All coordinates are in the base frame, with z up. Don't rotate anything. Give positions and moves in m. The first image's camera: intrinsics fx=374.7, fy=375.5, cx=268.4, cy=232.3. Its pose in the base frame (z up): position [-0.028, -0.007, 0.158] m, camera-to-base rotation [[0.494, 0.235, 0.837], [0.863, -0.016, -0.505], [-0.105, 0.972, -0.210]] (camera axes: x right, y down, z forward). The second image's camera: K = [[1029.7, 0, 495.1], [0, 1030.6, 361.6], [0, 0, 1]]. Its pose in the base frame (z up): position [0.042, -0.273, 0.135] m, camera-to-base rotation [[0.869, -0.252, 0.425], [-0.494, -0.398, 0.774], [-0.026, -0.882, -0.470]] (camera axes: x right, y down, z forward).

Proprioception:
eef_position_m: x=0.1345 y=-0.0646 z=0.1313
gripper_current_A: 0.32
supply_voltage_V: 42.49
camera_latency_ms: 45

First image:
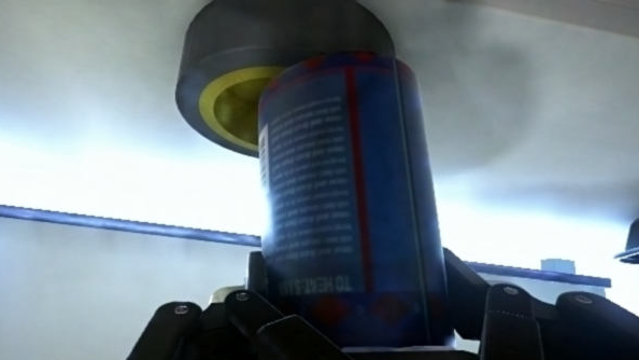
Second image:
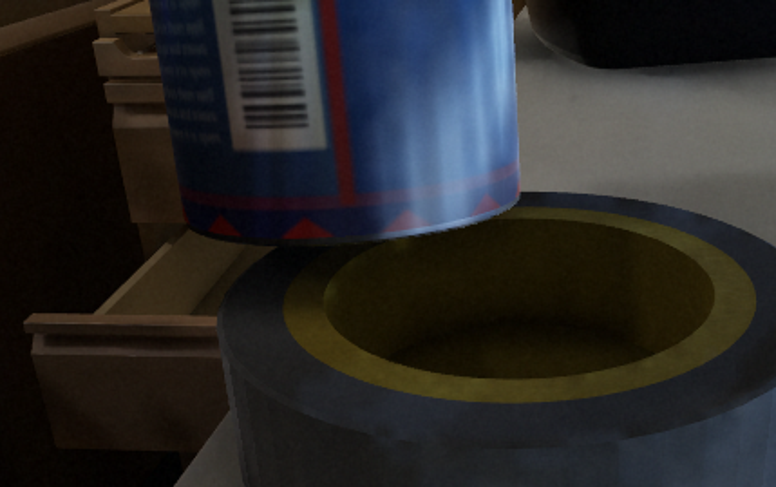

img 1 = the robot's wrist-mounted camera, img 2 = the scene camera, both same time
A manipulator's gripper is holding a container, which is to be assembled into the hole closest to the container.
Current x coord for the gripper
0.1345 m
